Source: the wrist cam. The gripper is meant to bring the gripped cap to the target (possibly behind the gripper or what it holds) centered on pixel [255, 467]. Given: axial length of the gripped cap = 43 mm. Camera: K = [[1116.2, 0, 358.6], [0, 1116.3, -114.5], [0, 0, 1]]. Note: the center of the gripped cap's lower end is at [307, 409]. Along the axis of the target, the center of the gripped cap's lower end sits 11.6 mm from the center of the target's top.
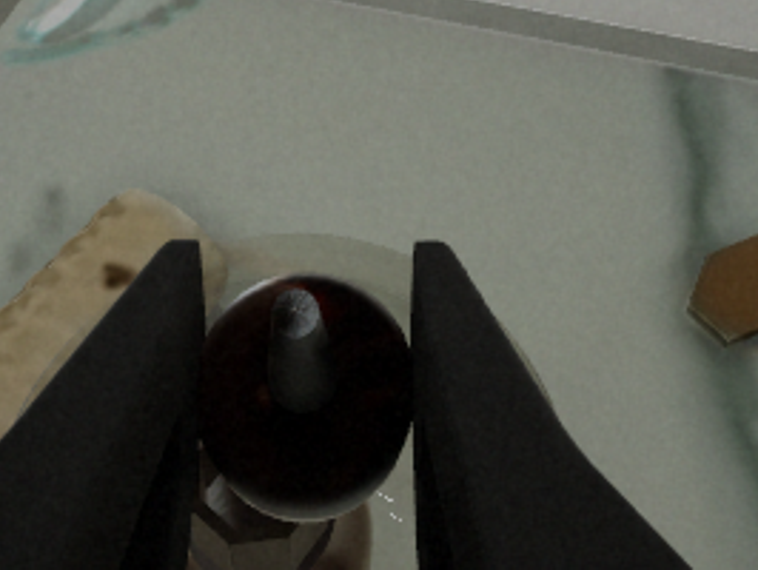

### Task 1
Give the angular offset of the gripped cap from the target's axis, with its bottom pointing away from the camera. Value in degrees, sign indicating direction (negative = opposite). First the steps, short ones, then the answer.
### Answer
If it were straight, the gripped cap would be seen about 25° from end-on
It's seen about 8° from end-on
Its back end leans 25 - 8 = 17° toward the camera, so its bottom points away from the camera
Final answer: 17

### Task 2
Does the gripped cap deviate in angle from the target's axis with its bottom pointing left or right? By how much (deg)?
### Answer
Right, 2 deg
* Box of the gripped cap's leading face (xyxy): [207, 305, 408, 523]
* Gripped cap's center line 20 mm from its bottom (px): [302, 372]
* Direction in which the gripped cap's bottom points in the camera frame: [-0.02, 0.55, 0.83]
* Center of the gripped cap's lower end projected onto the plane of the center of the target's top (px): [310, 459]
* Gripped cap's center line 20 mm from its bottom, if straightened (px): [303, 305]
